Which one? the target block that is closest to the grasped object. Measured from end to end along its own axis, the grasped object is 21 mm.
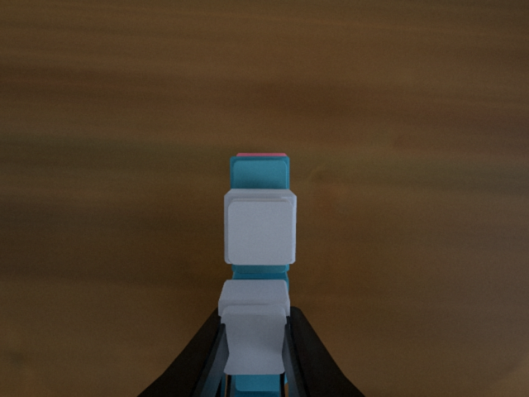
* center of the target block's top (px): (259, 340)
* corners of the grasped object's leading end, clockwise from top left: (224, 279), (286, 279), (285, 337), (225, 337)
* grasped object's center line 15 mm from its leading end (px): (254, 333)
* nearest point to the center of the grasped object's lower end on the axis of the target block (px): (259, 343)
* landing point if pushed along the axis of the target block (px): (255, 306)
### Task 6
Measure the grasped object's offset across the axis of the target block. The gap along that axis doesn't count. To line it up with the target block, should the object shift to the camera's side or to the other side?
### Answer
the other side
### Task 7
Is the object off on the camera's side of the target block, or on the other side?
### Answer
the camera's side
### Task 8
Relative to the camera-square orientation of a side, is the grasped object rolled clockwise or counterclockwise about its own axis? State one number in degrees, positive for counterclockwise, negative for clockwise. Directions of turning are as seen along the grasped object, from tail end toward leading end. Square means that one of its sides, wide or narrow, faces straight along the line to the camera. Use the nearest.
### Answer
+3
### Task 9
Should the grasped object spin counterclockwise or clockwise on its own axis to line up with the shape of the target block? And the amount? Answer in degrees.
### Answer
1 deg clockwise
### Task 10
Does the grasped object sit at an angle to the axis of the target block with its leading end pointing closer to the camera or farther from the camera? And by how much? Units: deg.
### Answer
0 deg
